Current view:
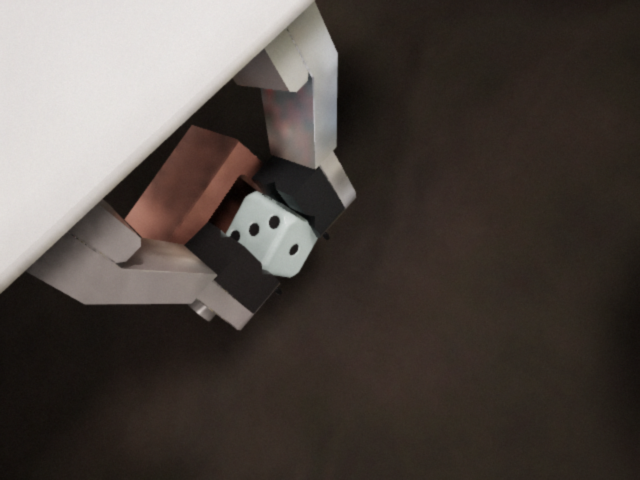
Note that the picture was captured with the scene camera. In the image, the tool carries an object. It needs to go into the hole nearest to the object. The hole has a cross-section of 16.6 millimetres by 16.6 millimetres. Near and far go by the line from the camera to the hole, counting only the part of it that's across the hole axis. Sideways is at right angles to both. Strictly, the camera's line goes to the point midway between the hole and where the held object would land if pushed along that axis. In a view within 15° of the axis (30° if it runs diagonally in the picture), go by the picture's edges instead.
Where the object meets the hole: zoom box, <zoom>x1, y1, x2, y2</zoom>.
<zoom>150, 130, 300, 280</zoom>
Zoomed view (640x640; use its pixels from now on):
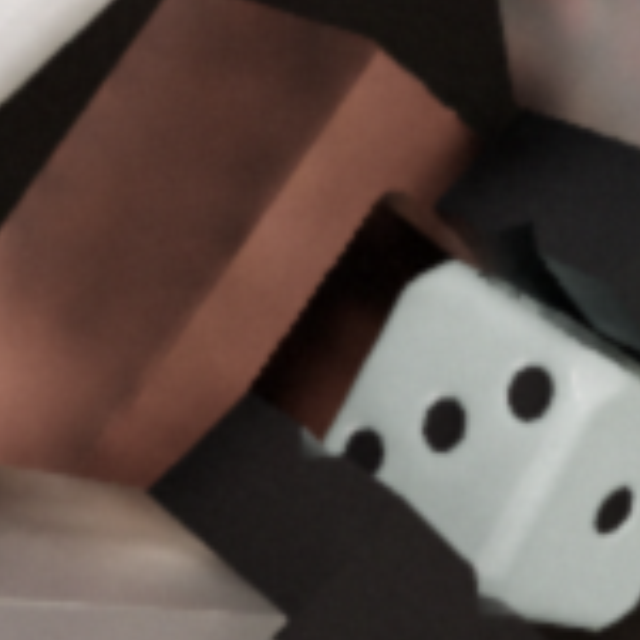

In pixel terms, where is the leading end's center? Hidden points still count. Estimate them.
x=441, y=388

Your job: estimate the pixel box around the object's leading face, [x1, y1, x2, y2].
[292, 241, 574, 516]

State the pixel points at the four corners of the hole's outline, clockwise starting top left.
x=391, y=180, x=559, y=317, x=422, y=521, x=235, y=406

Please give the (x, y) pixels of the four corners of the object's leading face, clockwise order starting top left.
x=418, y=241, x=574, y=308, x=461, y=516, x=292, y=479

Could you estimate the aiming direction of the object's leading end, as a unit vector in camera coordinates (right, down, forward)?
[-0.72, -0.47, 0.50]

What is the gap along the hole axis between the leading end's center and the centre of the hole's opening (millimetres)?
5 mm

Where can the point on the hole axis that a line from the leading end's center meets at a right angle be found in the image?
x=448, y=382

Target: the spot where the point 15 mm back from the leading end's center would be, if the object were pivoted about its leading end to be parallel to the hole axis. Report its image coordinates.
x=581, y=470

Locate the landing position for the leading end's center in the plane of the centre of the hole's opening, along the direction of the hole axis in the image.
x=400, y=365

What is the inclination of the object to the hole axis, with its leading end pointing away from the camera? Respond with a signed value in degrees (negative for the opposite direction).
-14

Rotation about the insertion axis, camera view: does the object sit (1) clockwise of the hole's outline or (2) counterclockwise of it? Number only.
2

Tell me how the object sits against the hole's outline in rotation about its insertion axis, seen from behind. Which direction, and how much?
Counterclockwise, 12 degrees

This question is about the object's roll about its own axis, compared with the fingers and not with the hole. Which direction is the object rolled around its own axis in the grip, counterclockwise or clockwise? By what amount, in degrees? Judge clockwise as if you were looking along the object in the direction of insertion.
Counterclockwise, 23°

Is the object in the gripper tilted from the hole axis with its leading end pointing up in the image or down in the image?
Up

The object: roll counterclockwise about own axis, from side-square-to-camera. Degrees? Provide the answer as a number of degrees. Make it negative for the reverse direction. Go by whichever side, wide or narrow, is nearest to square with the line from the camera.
12
